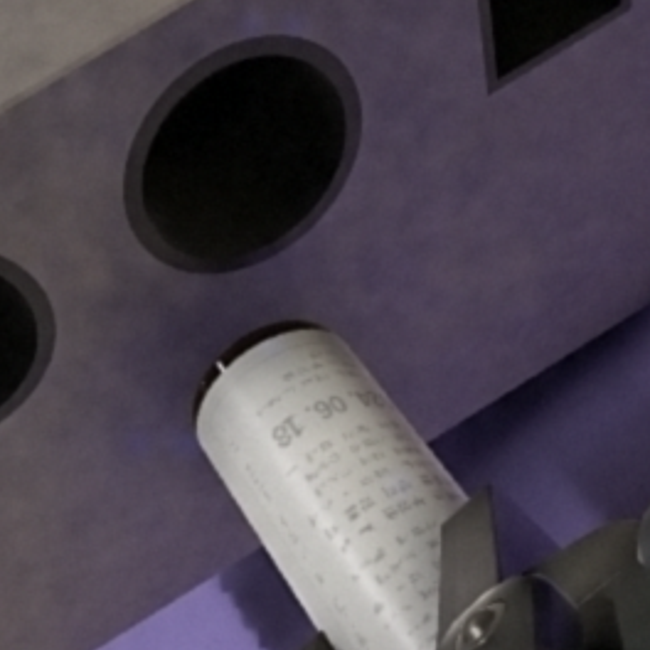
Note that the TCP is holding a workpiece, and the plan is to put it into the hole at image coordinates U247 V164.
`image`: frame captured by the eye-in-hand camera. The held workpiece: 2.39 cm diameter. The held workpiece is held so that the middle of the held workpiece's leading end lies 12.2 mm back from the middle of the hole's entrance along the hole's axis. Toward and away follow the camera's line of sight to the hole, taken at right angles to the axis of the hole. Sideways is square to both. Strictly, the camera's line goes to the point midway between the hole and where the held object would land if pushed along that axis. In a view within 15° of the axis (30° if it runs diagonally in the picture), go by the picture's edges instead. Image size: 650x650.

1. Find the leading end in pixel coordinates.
[264, 382]
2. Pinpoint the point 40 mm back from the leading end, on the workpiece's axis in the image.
[419, 601]
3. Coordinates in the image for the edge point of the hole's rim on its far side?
[290, 230]
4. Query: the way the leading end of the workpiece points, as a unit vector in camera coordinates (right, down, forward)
[-0.48, -0.71, 0.51]
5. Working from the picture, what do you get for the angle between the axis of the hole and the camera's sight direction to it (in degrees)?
43.8 deg
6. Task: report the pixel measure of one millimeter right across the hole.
8.1
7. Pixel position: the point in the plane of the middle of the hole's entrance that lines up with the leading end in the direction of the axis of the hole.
[224, 325]
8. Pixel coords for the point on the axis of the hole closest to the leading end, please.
[294, 221]
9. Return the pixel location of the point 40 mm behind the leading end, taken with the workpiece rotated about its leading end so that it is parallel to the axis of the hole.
[419, 604]
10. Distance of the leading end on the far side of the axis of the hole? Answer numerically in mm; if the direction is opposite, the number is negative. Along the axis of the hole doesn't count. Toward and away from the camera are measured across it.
+21.3
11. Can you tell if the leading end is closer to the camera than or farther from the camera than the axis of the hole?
farther
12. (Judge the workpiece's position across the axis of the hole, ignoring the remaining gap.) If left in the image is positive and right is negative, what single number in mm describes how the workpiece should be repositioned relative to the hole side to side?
-15.2 mm
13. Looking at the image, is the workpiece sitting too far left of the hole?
Yes
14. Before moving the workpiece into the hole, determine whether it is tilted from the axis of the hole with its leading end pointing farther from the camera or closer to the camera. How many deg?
farther, 1.0 deg
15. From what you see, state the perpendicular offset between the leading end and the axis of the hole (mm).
26.2 mm
